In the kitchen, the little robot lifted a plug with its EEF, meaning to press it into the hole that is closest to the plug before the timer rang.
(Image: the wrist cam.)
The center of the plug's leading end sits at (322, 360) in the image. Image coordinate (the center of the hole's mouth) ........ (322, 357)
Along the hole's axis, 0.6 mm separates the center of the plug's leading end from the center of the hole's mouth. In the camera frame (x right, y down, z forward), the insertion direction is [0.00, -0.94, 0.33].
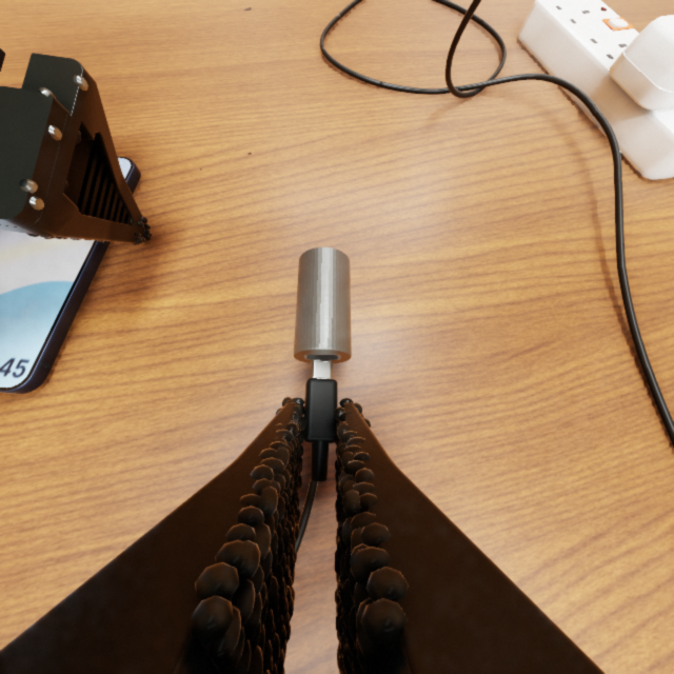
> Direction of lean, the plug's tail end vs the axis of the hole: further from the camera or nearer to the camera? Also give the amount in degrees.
5 deg nearer
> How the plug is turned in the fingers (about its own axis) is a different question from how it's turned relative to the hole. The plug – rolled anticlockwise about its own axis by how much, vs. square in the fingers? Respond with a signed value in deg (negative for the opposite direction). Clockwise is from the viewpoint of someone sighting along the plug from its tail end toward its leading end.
-11
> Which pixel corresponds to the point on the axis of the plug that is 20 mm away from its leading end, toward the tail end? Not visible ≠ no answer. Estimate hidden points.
(320, 415)
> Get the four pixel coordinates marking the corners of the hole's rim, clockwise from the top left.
(305, 354), (339, 354), (338, 359), (307, 359)
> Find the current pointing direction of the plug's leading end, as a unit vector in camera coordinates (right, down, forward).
[0.00, -0.91, 0.41]
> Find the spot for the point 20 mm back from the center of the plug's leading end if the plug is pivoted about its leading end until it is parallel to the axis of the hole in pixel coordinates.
(320, 415)
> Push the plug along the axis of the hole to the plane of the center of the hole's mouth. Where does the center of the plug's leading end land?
(322, 358)
